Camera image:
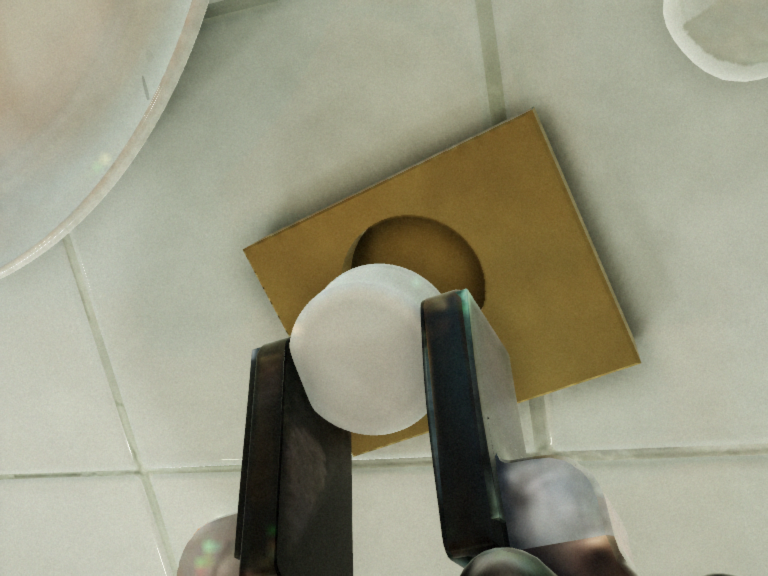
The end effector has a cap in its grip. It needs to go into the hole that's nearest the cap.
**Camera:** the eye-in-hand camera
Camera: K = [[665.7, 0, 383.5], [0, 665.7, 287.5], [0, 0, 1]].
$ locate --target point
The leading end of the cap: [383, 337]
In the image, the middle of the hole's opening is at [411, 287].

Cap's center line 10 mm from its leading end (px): [368, 356]
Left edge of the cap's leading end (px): [311, 330]
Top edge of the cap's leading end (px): [384, 263]
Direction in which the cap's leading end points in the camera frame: [0.24, -0.24, 0.94]
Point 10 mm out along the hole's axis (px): [401, 303]
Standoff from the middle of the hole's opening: 26.9 mm
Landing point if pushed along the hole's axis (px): [414, 289]
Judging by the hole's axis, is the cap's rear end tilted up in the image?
Yes
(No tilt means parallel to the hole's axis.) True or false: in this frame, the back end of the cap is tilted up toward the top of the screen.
True
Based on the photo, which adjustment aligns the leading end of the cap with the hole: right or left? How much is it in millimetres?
0.6 mm left
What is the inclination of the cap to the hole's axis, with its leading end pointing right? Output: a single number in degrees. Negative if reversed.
0
